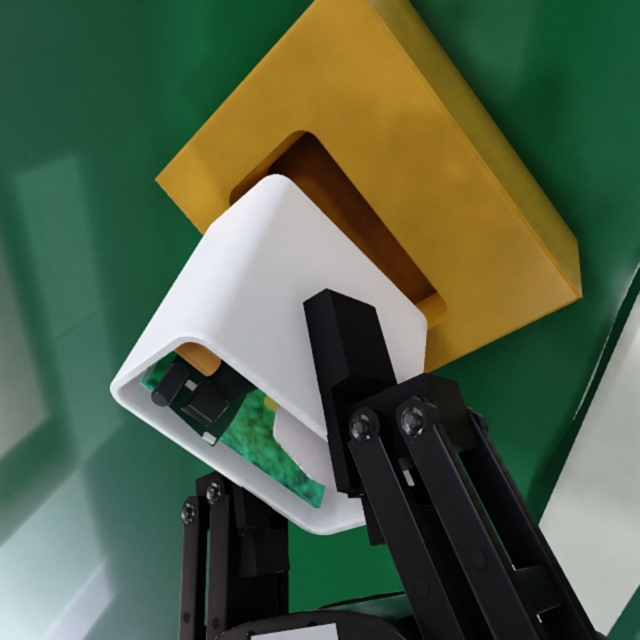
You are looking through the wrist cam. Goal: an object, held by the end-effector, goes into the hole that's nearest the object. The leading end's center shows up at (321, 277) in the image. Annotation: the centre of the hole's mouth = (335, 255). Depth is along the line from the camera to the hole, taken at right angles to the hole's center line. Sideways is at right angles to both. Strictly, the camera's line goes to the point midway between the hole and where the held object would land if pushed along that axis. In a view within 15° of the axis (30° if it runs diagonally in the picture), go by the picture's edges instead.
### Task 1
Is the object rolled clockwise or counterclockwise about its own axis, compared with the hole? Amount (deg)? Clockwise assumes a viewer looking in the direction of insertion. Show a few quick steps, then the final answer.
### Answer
Across its leading end, its midline runs from (238, 199) to (392, 344)
Matched to the hole, that would run from (237, 200) to (393, 343)
So it's rolled about 1° clockwise
Final answer: 1° clockwise
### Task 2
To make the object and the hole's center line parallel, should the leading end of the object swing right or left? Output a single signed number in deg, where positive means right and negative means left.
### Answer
+13
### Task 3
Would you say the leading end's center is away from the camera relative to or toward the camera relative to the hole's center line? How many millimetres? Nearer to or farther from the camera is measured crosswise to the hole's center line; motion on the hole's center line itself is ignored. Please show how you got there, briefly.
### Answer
Leading end at (321, 277), hole at (335, 255)
Gap along the axis ≈ 7.1 mm
Pushed straight in, it lands at (329, 266)
Its miss has a component of 12.1 px away from the camera
Scale that way ≈ 3.16 px/mm
Offset = 12.1 / 3.16 = 3.8 mm
Final answer: 3.8 mm away
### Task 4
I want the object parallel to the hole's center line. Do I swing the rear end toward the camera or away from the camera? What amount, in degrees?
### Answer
5° toward
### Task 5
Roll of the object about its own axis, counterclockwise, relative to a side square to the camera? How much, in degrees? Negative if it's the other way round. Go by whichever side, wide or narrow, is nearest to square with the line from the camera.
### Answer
-32
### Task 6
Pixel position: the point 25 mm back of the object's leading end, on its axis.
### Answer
(300, 342)
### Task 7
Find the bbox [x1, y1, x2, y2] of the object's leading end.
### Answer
[203, 163, 434, 363]
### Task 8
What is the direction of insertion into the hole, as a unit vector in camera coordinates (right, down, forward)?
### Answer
[0.34, -0.49, 0.81]
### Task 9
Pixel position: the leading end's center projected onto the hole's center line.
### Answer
(327, 266)
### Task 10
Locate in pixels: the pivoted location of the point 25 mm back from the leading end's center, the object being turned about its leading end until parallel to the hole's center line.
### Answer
(284, 323)
